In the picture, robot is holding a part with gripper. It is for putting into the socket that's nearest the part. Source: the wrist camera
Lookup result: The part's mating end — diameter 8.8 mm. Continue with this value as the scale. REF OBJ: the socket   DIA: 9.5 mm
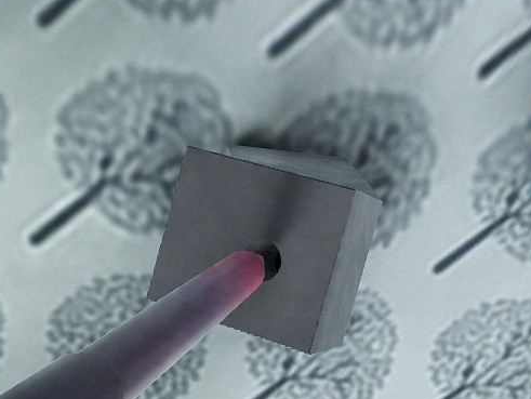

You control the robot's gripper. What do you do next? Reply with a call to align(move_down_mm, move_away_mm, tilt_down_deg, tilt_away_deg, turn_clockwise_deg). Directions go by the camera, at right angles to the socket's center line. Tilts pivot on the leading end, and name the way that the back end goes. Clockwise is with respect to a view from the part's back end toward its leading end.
align(0.3, -0.2, -10, 9, 0)
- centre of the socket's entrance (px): (261, 260)
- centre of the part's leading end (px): (259, 259)
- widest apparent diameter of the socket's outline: 42 px
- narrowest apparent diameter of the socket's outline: 39 px
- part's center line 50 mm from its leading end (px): (199, 305)
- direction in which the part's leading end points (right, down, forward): [0.19, -0.14, 0.97]
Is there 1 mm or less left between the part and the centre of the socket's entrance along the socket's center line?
yes
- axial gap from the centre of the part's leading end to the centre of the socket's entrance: 1 mm
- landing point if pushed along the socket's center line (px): (260, 259)
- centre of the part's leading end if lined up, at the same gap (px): (260, 260)
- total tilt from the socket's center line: 13.2°
